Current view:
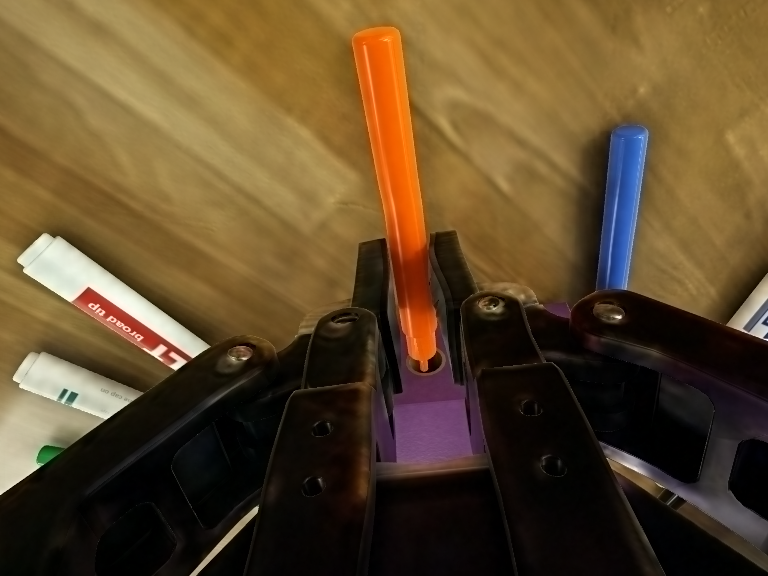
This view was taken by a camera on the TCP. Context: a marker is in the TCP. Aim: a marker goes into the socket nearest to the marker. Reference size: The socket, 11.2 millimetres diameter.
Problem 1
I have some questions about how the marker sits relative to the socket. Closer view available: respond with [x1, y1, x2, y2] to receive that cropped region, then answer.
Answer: [330, 290, 510, 470]
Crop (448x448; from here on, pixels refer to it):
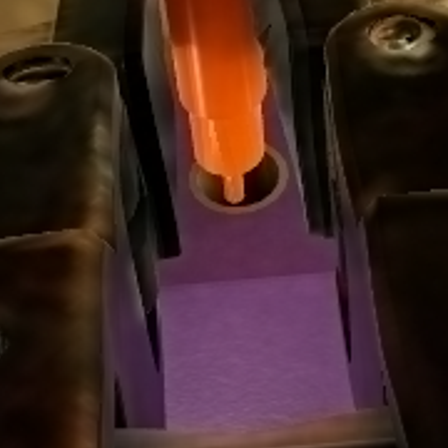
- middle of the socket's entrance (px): [238, 175]
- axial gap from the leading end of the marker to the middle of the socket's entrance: 5.1 mm
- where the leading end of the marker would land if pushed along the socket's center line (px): [239, 225]
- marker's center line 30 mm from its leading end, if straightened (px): [208, 22]
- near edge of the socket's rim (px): [243, 206]

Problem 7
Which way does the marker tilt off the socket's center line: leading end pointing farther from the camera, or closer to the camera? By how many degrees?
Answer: farther, 1°

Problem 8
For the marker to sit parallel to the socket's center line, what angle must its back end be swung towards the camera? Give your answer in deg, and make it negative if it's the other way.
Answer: -1
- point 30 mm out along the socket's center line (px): [213, 6]

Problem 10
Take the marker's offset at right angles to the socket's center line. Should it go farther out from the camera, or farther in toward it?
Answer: Farther out from the camera, 8.8 mm.

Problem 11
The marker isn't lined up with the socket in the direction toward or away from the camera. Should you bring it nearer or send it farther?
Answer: Farther
